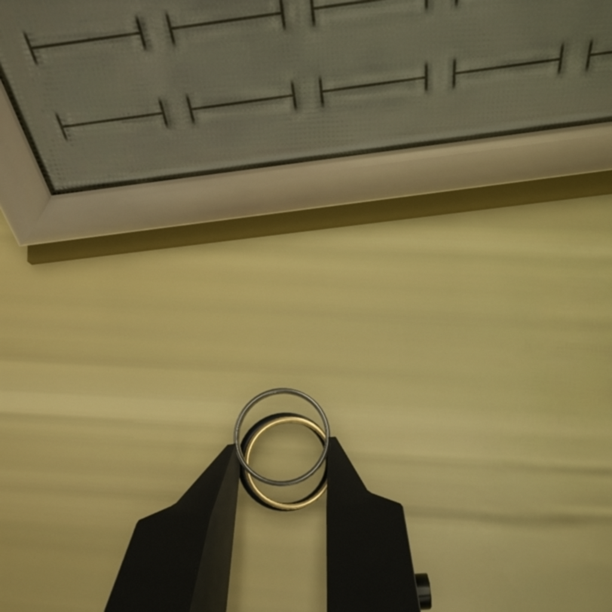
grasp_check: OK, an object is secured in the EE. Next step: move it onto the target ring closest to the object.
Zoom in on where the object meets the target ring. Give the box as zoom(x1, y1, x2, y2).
zoom(150, 372, 390, 612)
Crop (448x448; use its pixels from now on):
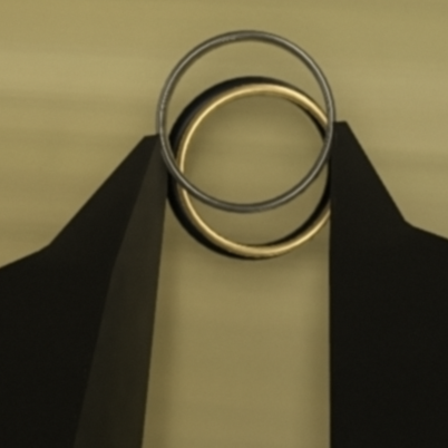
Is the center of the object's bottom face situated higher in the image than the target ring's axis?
yes
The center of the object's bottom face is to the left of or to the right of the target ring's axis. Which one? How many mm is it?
left, 0.4 mm
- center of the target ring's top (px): (259, 168)
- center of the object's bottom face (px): (247, 122)
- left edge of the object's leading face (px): (158, 122)
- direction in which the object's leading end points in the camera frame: [0.07, 0.31, 0.95]
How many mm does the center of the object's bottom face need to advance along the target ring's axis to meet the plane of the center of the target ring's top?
Hard to tell from nearly end-on: roughly 6 to 23 mm. A side view would help.
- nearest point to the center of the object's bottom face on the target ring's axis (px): (250, 160)
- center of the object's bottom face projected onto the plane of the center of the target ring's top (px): (256, 132)
